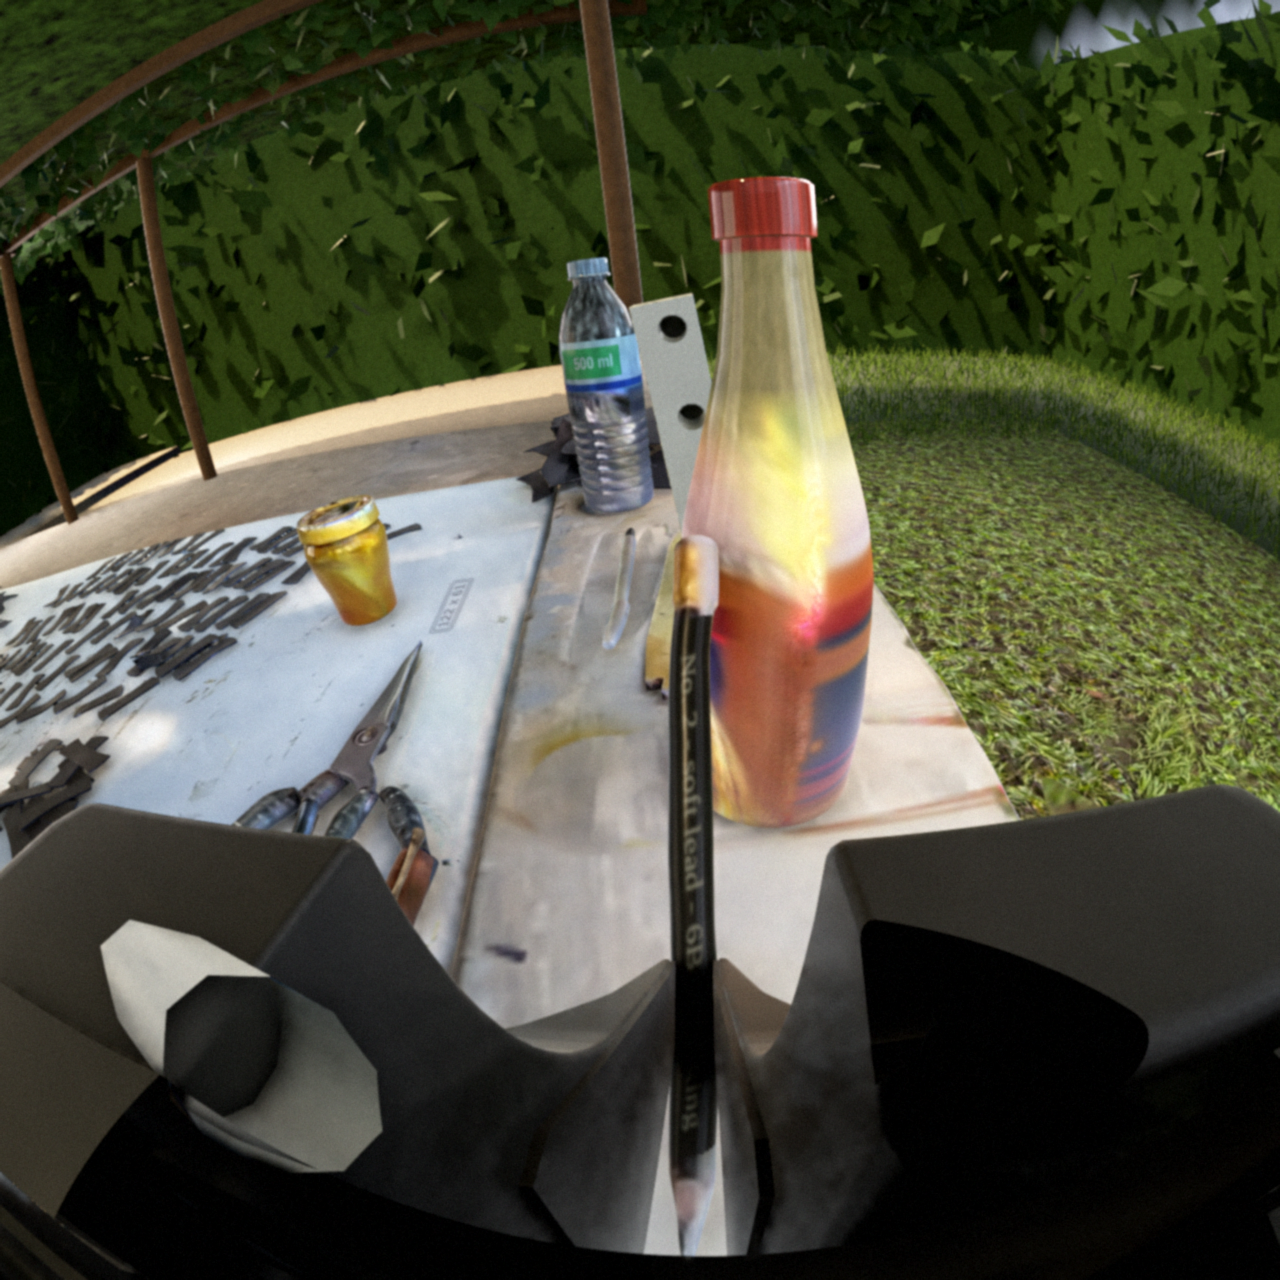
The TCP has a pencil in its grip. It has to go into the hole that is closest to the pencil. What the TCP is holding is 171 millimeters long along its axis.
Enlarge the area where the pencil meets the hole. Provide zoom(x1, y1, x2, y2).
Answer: zoom(470, 350, 870, 750)
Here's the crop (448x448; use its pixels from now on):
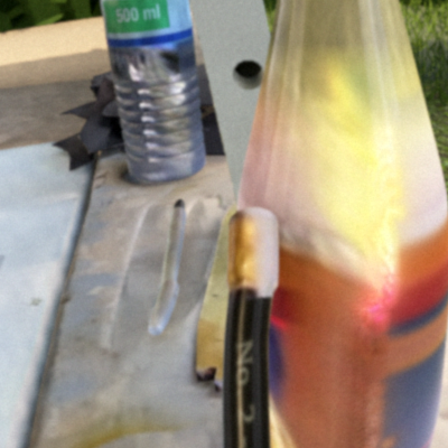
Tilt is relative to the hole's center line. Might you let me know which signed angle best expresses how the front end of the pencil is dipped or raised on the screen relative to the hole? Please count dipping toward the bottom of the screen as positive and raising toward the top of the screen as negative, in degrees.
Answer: -27°
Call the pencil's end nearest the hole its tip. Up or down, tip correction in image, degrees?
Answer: Down 27°
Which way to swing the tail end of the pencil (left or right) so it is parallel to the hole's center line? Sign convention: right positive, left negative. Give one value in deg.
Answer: -2
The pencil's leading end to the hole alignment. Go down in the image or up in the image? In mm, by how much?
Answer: 0.3 mm up
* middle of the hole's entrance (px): (248, 75)
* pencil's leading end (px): (253, 220)
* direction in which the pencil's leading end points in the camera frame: [0.03, -0.87, 0.50]
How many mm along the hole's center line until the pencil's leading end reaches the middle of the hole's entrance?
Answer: Unclear when looking along the axis: about 154 to 187 mm. A look from the side would settle it.
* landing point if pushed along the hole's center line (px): (248, 75)
